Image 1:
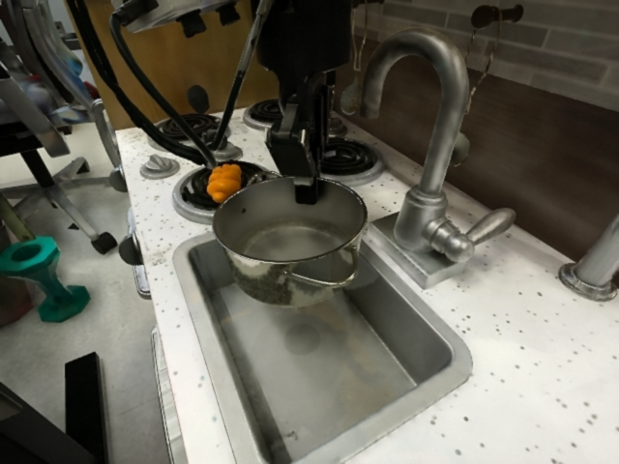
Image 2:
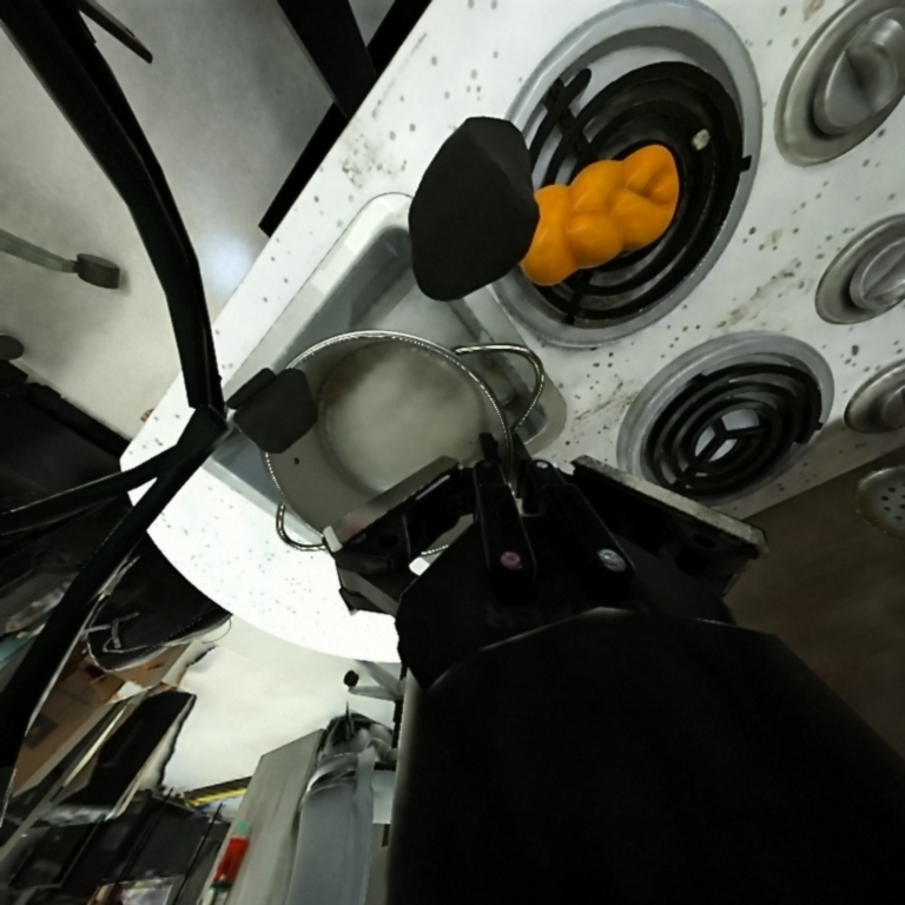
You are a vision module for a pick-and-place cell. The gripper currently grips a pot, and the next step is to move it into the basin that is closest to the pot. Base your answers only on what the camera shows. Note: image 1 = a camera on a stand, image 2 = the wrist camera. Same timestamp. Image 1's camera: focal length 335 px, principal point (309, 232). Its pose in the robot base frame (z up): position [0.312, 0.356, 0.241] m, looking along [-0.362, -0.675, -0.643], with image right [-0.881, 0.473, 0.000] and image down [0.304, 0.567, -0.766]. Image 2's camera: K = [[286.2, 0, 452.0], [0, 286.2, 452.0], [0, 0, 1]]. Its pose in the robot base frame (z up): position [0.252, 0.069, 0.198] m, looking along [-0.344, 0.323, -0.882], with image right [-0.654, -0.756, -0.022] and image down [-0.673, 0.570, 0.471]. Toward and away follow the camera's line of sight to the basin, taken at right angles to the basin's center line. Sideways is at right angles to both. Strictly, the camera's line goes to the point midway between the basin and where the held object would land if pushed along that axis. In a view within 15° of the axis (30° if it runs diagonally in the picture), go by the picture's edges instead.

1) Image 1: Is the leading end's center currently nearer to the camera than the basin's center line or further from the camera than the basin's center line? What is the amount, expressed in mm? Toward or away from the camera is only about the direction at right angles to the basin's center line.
31.5 mm further
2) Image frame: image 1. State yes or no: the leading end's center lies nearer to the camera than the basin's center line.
no
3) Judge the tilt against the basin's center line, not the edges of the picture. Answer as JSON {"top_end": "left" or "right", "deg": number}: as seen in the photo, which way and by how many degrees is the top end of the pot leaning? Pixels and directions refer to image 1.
{"top_end": "left", "deg": 2.6}
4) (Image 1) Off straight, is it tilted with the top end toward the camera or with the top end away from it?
Top away
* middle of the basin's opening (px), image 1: (301, 294)
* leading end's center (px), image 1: (295, 264)
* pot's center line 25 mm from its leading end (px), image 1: (293, 244)
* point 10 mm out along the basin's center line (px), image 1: (301, 287)
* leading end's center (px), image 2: (405, 426)
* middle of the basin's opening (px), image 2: (370, 438)
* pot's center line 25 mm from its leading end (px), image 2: (399, 439)
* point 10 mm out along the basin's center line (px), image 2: (366, 444)
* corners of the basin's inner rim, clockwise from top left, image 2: (397, 211), (555, 422), (354, 561), (199, 452)
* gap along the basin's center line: 7.0 mm
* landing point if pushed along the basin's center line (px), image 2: (406, 422)
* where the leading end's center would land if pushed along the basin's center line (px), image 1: (295, 269)
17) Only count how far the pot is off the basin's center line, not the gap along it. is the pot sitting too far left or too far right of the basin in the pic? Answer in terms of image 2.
too far right
